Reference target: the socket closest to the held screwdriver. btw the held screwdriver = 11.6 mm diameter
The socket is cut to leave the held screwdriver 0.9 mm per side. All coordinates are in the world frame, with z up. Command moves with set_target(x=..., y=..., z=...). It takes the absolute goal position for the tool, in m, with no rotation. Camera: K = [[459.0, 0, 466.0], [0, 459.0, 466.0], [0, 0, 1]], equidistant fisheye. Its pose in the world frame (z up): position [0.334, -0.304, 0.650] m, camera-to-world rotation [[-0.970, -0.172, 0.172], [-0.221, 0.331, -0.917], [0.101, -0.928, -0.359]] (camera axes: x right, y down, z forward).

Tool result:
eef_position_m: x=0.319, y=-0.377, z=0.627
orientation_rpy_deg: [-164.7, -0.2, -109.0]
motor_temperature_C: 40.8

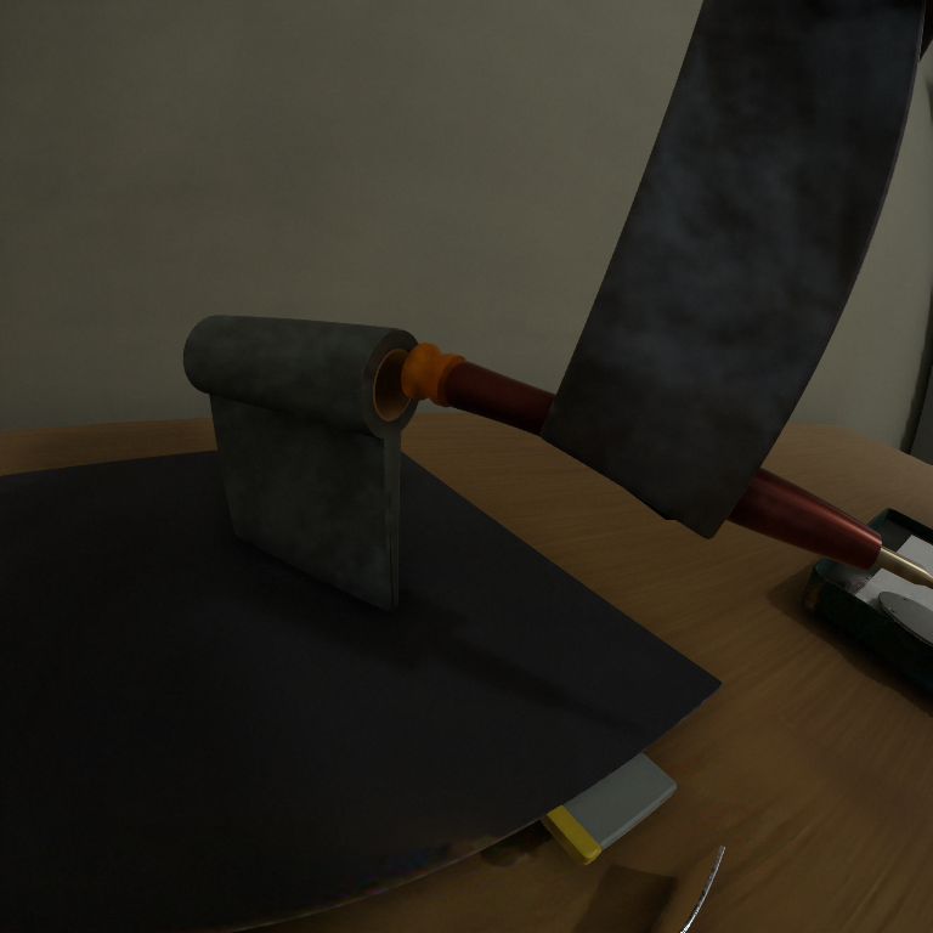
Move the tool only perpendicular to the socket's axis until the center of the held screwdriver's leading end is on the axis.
set_target(x=0.320, y=-0.373, z=0.624)
